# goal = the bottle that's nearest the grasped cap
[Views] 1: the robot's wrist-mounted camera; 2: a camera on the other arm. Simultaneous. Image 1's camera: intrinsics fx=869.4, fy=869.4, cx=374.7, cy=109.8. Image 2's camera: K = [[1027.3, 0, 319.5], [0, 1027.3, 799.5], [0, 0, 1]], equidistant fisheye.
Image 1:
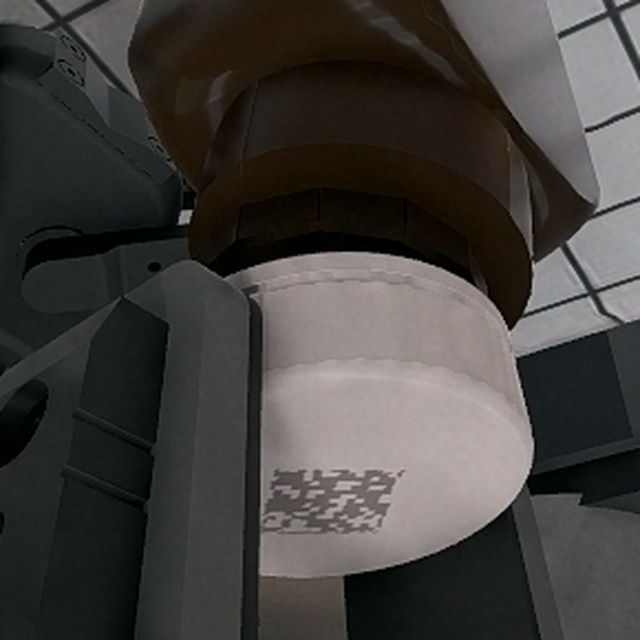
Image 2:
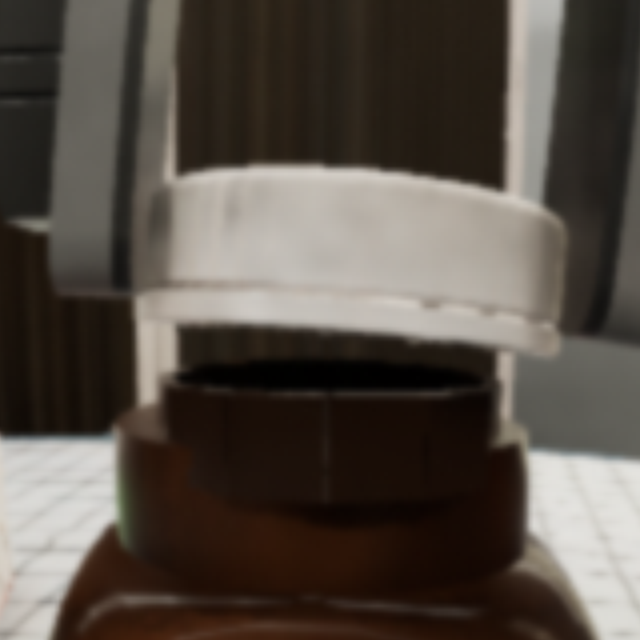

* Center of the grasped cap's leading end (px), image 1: (329, 374)
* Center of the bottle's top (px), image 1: (334, 328)
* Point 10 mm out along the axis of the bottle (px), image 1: (331, 411)
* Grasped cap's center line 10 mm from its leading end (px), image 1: (336, 463)
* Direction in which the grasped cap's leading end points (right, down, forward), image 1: [-0.11, -0.63, 0.77]
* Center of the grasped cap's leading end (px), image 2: (348, 333)
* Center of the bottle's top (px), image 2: (329, 374)
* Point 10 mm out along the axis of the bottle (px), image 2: (331, 271)
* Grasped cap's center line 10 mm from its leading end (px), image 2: (357, 230)
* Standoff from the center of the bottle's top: 4 mm
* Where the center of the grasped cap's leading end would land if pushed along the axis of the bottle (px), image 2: (347, 376)
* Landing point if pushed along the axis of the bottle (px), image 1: (331, 342)
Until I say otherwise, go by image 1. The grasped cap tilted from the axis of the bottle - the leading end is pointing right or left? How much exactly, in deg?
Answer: Left, 6°
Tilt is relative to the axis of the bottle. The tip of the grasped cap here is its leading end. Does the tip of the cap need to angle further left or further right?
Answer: Further right
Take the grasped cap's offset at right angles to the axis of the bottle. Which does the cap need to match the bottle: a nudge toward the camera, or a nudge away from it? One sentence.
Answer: It needs a nudge toward the camera.
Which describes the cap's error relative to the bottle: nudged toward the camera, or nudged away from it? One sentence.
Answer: It's nudged away from the camera.
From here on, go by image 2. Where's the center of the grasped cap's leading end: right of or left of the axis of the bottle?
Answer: Right
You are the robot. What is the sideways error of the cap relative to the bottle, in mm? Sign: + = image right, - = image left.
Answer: +2 mm
